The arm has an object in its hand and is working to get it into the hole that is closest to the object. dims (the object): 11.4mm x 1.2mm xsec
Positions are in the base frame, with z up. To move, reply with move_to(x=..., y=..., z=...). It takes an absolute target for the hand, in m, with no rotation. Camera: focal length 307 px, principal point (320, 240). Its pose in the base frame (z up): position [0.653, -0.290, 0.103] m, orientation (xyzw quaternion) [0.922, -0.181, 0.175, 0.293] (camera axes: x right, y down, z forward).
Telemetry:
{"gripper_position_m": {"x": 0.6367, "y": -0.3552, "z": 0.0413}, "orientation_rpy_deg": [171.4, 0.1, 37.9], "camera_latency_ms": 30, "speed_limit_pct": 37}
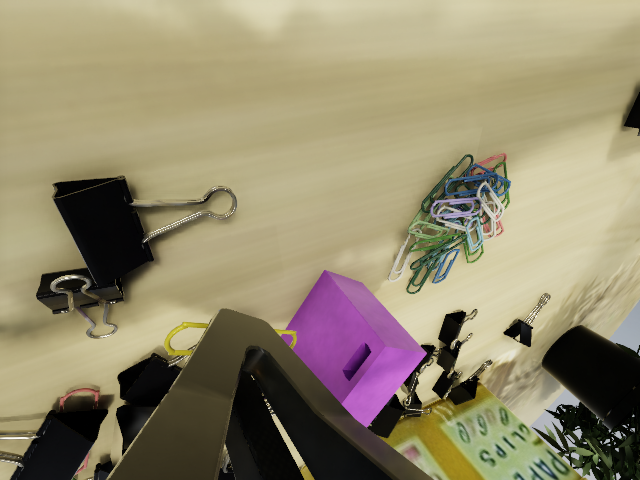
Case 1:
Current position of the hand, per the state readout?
{"x": 0.6367, "y": -0.3552, "z": 0.0413}
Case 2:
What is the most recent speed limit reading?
37%
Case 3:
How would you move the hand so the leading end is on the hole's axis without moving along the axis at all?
move_to(x=0.6364, y=-0.3555, z=0.0449)
